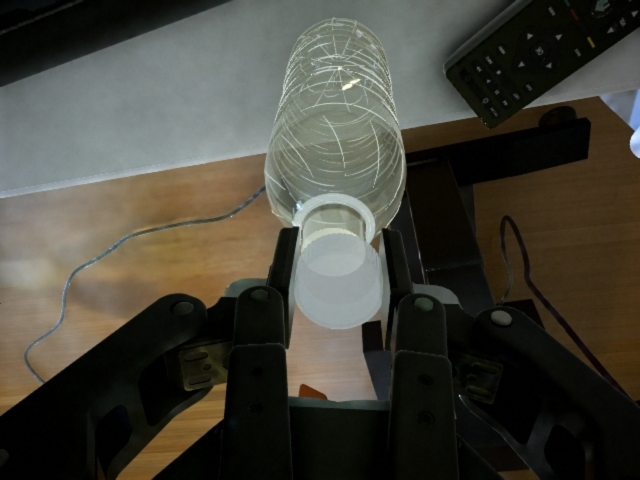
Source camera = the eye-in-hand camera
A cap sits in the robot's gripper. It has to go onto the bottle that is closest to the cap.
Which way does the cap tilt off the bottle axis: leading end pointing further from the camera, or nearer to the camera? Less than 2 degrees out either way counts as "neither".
further

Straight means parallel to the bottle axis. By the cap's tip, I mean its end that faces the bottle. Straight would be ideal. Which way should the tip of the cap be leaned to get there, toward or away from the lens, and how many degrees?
Toward the lens, 15°

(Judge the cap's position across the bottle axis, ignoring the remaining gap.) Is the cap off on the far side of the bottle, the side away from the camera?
No

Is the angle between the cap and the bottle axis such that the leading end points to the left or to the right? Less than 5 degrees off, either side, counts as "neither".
neither

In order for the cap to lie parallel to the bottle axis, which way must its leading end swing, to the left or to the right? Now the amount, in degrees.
0 degrees

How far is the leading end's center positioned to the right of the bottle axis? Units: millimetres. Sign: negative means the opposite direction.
2.2

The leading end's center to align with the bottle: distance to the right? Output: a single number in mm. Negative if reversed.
-2.2

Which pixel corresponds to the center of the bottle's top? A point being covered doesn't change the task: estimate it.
(333, 253)

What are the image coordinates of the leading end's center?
(339, 272)

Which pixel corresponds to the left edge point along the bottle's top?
(300, 252)

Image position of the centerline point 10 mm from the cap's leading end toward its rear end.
(339, 287)

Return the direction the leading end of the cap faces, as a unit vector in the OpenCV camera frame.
[0.04, -0.42, 0.91]

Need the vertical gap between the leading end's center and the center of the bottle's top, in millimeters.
14.4 mm

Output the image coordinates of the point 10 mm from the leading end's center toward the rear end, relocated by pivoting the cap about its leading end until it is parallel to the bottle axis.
(339, 293)

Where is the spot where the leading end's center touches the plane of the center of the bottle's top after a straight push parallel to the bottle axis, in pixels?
(339, 244)
